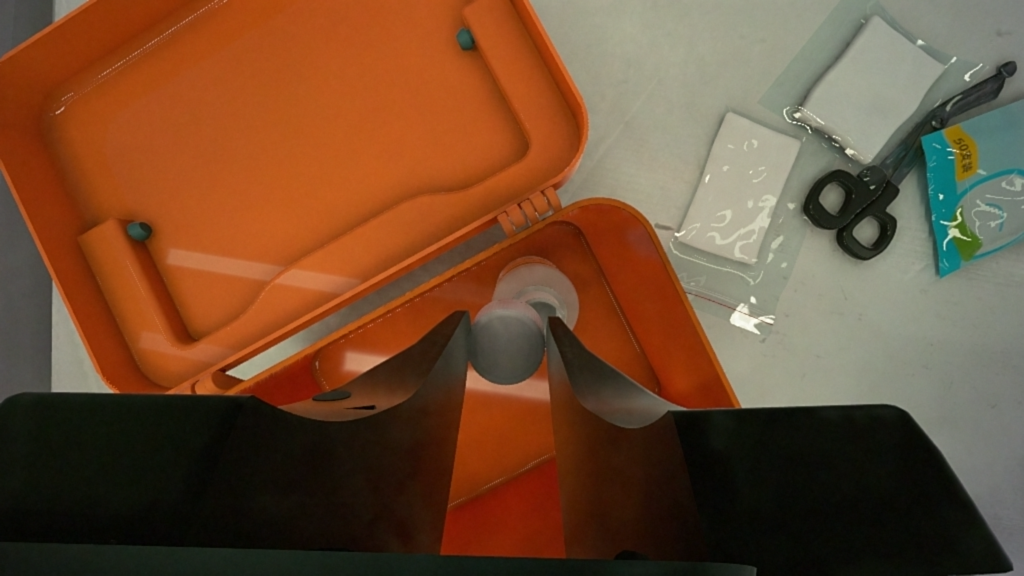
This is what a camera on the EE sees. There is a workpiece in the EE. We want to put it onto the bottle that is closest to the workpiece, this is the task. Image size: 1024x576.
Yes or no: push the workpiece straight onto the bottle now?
No. Move the workpiece 13.4 mm to the right. Then slide it straight on.
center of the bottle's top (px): (539, 323)
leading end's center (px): (507, 334)
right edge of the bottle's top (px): (566, 323)
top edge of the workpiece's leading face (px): (507, 298)
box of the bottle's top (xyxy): [512, 297, 565, 349]
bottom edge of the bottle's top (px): (539, 349)
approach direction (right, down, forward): [0.00, -0.14, 0.99]
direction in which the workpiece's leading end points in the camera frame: [0.03, -0.13, 0.99]
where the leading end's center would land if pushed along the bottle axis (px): (508, 323)
